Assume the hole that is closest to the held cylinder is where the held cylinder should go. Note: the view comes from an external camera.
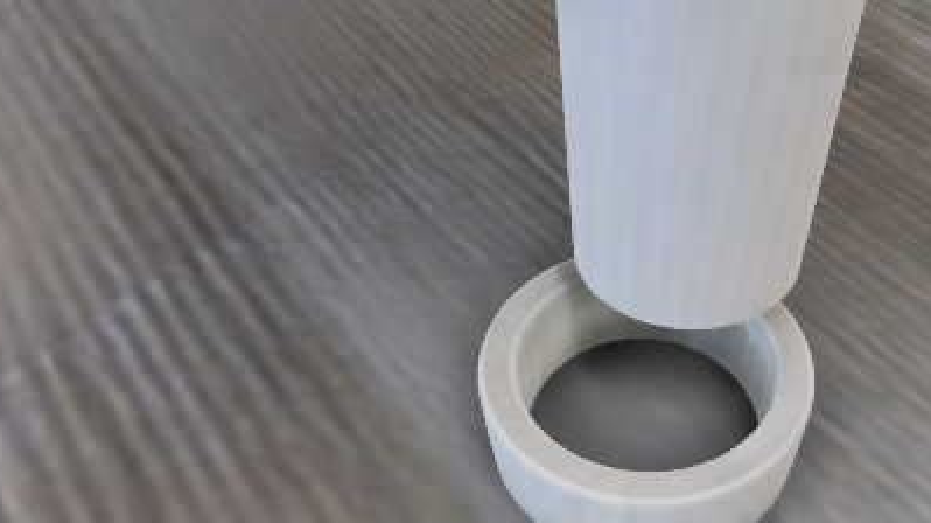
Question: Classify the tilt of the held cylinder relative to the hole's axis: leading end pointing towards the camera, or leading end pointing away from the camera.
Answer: Towards
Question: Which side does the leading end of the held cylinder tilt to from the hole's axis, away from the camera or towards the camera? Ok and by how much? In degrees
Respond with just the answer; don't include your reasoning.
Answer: Towards, 1.5 degrees
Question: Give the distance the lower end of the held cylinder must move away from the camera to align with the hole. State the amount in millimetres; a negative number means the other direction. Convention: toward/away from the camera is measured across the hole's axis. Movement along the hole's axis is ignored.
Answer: -15.9
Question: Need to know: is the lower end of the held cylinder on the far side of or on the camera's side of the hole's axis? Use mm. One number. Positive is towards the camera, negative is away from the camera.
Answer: -15.9
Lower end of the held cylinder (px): x=686, y=248
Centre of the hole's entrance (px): x=646, y=357
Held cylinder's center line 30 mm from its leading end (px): x=708, y=12
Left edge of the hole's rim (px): x=512, y=347
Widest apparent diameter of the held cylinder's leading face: 226 px
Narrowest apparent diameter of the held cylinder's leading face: 147 px
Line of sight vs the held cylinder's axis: 50.5 degrees
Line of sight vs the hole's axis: 40.5 degrees
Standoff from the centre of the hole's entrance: 4.0 mm
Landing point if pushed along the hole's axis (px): x=684, y=271
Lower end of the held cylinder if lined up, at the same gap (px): x=647, y=335
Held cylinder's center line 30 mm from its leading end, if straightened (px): x=708, y=15
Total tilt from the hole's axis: 1.5 degrees
